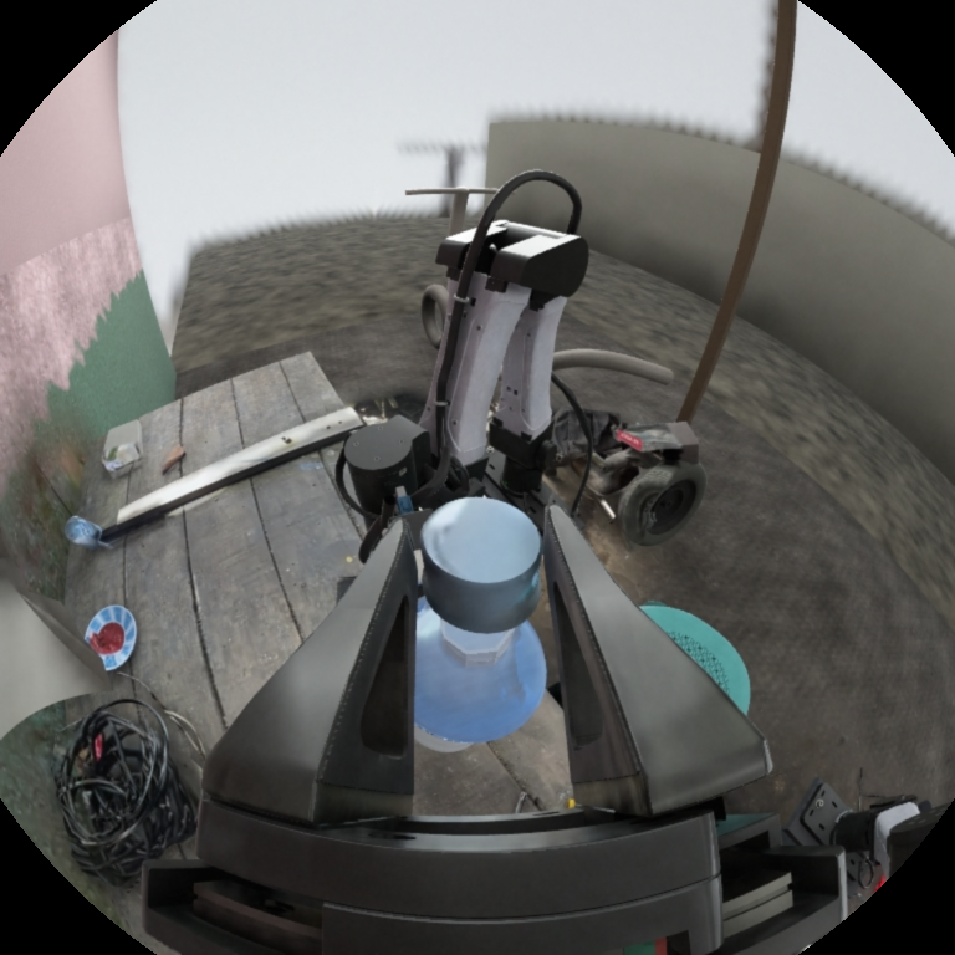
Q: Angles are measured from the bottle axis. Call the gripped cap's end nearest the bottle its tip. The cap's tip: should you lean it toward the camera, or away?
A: away

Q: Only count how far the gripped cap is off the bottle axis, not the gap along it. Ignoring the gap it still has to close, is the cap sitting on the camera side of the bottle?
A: Yes

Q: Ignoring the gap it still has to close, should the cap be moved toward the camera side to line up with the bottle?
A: No
